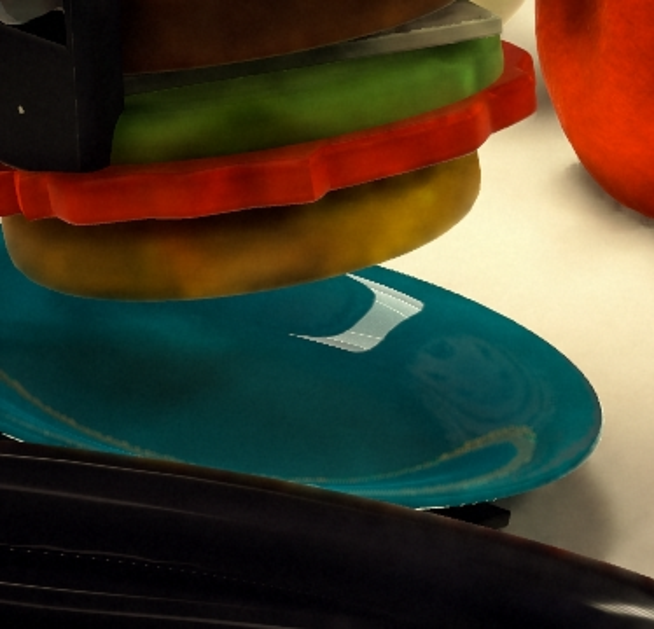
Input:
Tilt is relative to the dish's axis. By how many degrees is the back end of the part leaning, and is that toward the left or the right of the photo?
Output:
18.7°, toward the left.
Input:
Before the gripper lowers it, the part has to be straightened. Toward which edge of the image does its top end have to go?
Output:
Right
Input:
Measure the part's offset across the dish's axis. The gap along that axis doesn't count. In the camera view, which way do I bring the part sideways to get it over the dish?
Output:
To the right
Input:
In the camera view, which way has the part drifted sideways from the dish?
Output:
To the left
